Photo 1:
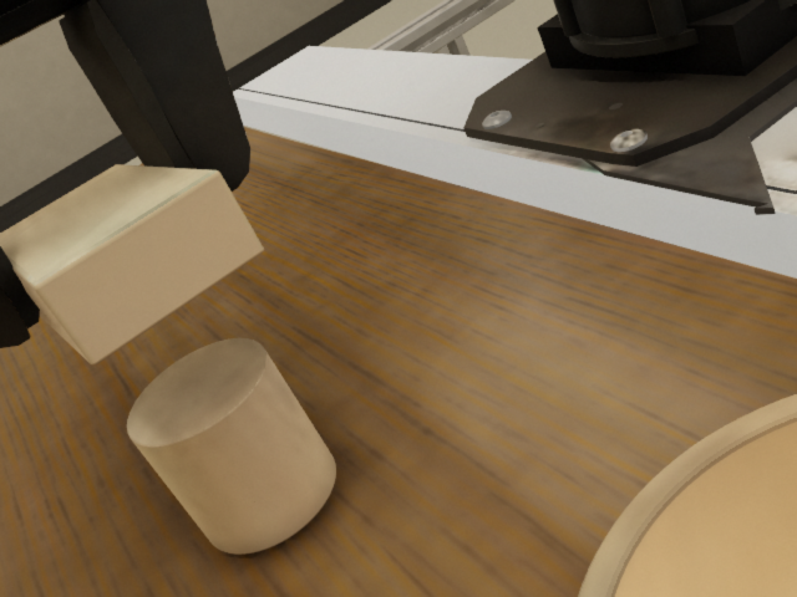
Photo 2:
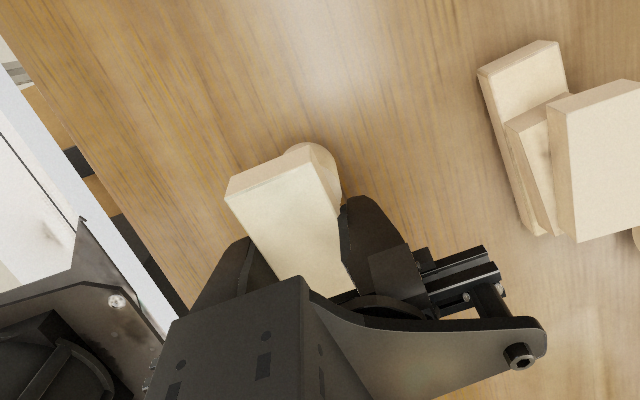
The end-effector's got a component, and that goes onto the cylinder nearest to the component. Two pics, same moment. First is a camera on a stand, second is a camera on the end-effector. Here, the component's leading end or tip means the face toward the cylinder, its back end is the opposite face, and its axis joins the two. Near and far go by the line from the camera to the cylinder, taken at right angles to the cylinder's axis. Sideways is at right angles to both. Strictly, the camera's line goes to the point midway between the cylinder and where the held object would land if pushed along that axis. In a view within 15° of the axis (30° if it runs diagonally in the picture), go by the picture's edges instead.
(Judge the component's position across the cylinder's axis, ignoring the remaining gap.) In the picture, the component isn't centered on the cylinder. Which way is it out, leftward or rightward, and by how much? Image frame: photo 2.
Leftward, 0.8 mm
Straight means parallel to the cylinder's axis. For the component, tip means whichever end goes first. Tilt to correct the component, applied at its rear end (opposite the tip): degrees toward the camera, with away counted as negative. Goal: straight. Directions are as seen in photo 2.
5°
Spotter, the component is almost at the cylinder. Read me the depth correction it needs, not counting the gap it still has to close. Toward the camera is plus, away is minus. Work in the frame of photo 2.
+1.6 mm
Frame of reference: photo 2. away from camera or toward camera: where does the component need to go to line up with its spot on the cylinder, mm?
toward camera, 1.6 mm
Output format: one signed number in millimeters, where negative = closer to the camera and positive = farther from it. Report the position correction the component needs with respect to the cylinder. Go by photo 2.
-1.6
